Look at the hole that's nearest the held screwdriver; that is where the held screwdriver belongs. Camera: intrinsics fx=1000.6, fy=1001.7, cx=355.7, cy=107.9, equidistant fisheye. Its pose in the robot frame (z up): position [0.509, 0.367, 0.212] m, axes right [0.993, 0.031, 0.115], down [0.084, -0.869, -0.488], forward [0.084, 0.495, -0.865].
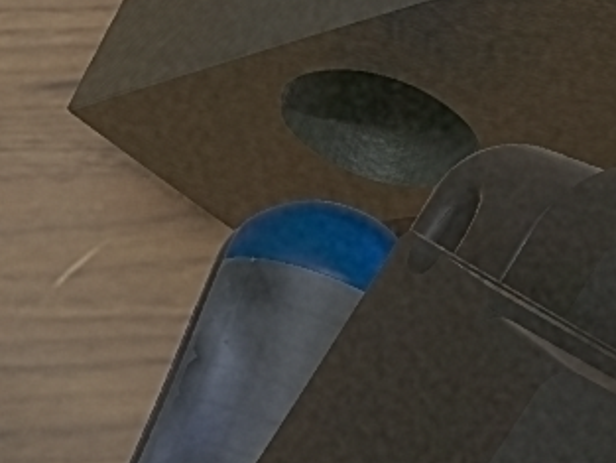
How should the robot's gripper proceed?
It's lined up and straight, so guide it straight in.

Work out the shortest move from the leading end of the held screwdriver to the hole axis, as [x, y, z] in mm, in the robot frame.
[0.1, 0.0, 0.3]

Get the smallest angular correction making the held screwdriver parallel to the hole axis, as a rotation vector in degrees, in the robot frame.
[0, 0, 1]

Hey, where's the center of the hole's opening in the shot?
(378, 132)

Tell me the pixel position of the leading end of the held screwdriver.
(347, 220)

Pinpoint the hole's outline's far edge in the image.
(363, 176)

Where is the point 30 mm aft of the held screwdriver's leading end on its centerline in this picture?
(283, 394)

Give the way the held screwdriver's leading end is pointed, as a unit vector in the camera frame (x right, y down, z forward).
[0.31, -0.81, 0.50]

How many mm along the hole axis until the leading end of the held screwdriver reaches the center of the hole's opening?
16.8 mm

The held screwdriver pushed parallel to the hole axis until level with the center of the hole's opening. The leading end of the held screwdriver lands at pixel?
(377, 133)
